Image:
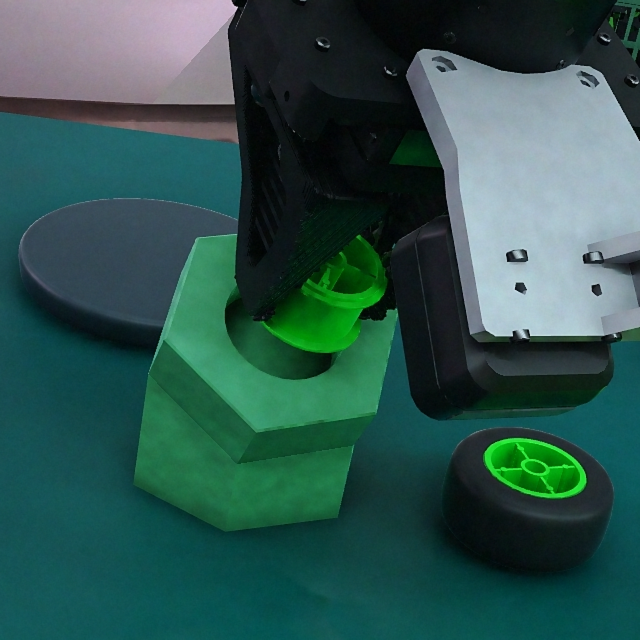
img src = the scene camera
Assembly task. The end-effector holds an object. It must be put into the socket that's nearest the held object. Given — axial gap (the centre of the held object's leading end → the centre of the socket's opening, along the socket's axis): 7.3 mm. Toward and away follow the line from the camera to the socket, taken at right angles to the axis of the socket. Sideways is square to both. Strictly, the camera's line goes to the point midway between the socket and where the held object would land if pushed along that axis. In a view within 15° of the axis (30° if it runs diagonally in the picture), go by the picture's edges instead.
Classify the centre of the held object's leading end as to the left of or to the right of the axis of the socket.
right

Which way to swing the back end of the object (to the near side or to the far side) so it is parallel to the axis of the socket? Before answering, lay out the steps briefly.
Leading end at (301, 310)
20 mm back along its center line: (329, 261)
If it were straight, that would be at (323, 272)
The difference has a component of 14.7 px to the far side
At about 2.93 px/mm, that's 14.7 / 2.93 = 5.0 mm
Its back end leans asin(5.0 / 20) = 14° that way, so its leading end points to the near side
=> near side

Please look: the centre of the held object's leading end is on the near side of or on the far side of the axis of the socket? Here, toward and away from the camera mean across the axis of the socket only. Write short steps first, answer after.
Leading end at (301, 310), socket at (285, 323)
Gap along the axis ≈ 7.3 mm
Pushed straight in, it lands at (294, 322)
Its miss has a component of 5.1 px to the far side
Scale that way ≈ 2.89 px/mm
Offset = 5.1 / 2.89 = 1.8 mm
=> far side

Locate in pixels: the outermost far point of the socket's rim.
(311, 280)

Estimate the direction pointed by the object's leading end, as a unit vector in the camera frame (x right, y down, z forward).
[-0.39, 0.66, 0.64]

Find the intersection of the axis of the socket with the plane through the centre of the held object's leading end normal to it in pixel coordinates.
(293, 311)
